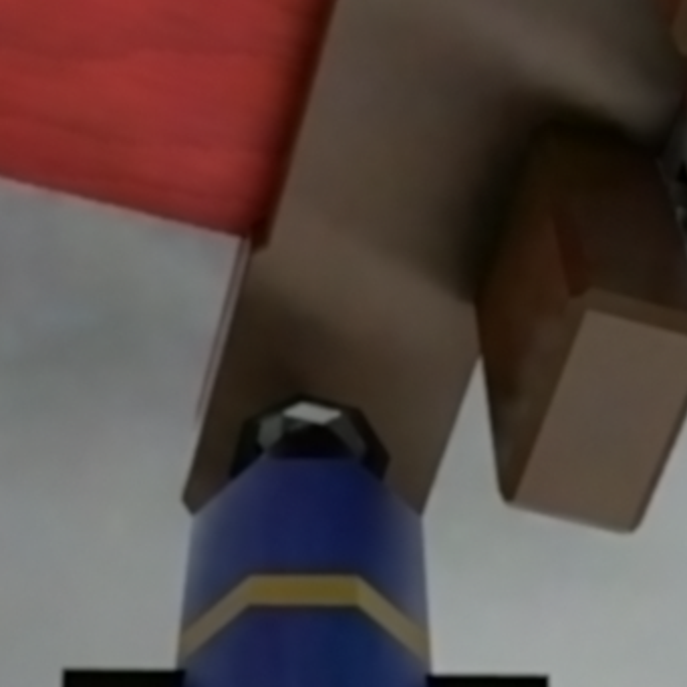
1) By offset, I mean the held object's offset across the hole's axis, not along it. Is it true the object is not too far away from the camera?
Yes
